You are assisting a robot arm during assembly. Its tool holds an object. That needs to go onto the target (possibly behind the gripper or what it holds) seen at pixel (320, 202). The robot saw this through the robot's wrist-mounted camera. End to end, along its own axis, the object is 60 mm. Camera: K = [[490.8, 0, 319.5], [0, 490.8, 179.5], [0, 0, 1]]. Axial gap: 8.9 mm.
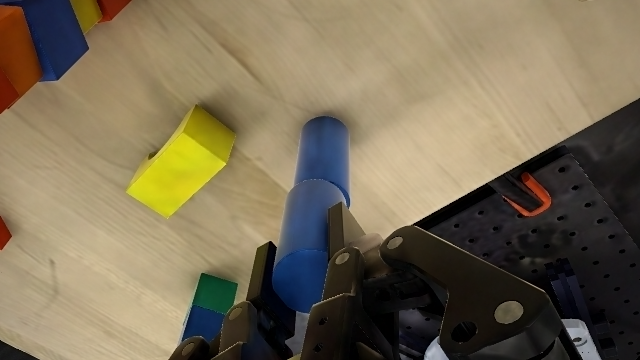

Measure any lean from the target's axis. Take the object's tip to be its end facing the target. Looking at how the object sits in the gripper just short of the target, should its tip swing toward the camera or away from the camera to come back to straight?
Its tip should swing 13.6° toward the camera.
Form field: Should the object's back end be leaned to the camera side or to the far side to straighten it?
The back end should be leaned 13.6° to the far side.
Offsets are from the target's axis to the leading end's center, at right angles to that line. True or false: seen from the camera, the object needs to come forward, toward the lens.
False
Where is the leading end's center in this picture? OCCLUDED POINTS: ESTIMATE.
[315, 206]
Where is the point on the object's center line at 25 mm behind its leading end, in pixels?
[314, 233]
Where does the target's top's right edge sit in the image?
[350, 204]
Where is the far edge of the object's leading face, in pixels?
[313, 233]
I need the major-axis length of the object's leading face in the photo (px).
62
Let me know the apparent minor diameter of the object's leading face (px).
54
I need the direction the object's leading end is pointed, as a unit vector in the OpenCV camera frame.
[0.02, -0.42, 0.91]
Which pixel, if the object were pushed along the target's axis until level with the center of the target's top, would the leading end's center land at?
[316, 194]
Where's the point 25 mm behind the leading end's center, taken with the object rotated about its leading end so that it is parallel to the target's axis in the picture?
[312, 244]
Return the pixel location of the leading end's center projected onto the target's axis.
[319, 214]
